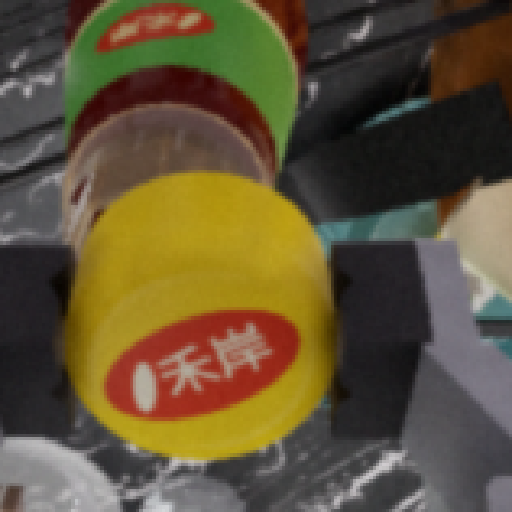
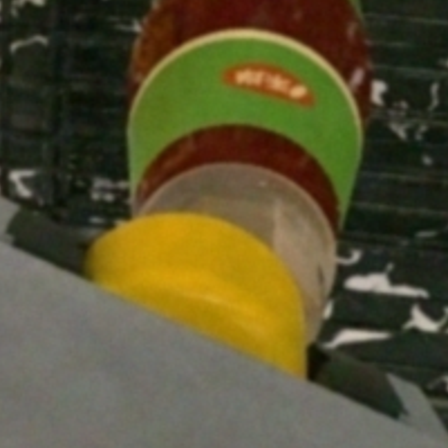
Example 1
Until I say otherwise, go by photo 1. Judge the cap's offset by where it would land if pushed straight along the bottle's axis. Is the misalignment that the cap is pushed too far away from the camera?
No

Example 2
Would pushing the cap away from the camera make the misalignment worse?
No

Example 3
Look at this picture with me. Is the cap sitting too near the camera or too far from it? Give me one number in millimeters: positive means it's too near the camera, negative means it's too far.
+0.6 mm

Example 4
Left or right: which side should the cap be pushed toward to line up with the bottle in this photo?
left

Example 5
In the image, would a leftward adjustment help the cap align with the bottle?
Yes

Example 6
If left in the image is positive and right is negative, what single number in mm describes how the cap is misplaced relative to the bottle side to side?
-5.7 mm
